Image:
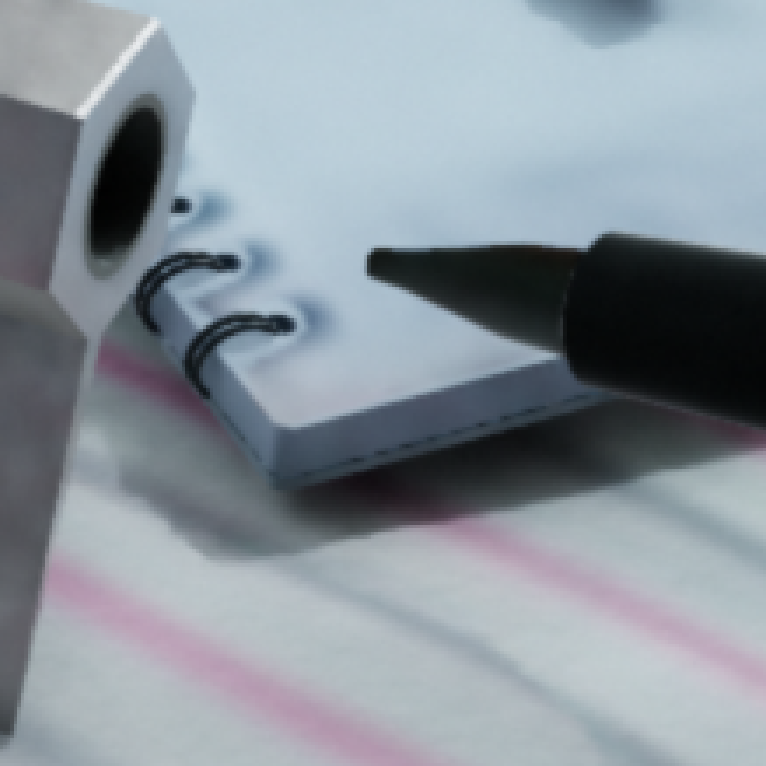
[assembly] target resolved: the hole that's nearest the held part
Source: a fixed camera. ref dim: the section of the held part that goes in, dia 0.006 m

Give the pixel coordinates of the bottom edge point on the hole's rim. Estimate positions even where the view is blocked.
(103, 266)

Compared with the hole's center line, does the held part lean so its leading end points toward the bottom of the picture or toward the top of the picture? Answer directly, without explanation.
down

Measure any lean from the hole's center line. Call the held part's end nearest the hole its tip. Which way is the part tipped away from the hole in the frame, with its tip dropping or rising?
dropping

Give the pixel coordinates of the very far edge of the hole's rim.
(153, 194)

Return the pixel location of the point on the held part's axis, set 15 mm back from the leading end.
(585, 305)

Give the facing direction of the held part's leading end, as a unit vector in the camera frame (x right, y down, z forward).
[-0.69, -0.11, 0.72]

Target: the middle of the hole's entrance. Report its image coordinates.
(126, 186)

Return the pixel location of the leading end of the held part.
(374, 263)

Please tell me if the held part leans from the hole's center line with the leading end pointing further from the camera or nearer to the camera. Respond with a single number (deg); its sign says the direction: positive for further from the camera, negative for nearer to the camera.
20

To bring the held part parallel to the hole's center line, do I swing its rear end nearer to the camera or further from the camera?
further

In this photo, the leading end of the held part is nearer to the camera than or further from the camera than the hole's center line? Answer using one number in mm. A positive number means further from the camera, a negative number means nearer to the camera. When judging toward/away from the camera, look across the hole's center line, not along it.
0.2

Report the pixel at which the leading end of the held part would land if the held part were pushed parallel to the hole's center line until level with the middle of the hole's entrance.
(126, 190)
